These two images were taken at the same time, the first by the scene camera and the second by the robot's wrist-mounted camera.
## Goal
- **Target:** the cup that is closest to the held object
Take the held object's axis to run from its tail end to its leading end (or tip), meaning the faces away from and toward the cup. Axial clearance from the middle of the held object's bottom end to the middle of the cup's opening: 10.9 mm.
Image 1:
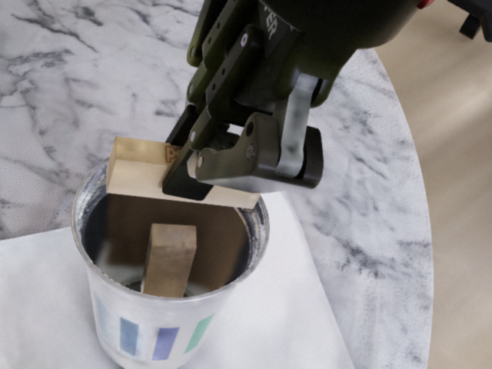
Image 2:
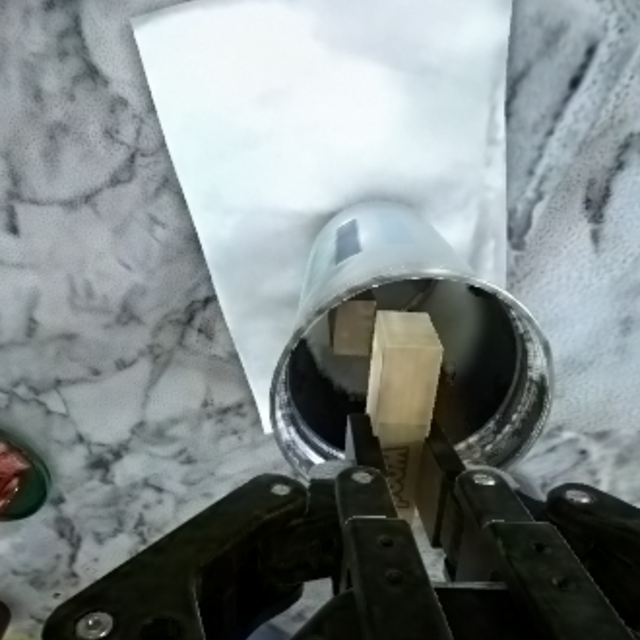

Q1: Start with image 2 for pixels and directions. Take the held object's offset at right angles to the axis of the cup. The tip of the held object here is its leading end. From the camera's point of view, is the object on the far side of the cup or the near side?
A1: The near side
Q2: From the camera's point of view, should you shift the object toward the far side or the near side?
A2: The far side
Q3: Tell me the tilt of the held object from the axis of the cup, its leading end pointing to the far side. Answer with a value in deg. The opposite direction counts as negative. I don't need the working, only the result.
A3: 7
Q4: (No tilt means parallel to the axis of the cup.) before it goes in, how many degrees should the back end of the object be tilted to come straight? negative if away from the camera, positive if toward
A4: -7°
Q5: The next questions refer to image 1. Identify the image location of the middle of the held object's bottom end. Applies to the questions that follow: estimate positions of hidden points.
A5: (181, 189)
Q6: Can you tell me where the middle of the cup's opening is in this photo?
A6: (173, 217)
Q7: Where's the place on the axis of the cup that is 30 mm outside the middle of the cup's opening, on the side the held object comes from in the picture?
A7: (180, 181)
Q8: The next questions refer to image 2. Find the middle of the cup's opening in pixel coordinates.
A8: (410, 408)
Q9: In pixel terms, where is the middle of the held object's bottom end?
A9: (387, 421)
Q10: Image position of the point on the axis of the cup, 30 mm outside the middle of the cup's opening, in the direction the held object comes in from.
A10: (425, 470)
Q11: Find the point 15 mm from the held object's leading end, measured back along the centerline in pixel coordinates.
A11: (392, 448)
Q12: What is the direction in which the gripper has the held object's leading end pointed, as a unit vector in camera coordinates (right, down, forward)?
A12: [0.04, -0.47, 0.88]
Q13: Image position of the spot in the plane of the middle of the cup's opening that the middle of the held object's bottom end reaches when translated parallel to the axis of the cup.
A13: (384, 400)
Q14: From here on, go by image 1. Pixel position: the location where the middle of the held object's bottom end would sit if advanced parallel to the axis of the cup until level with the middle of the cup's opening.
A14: (178, 202)
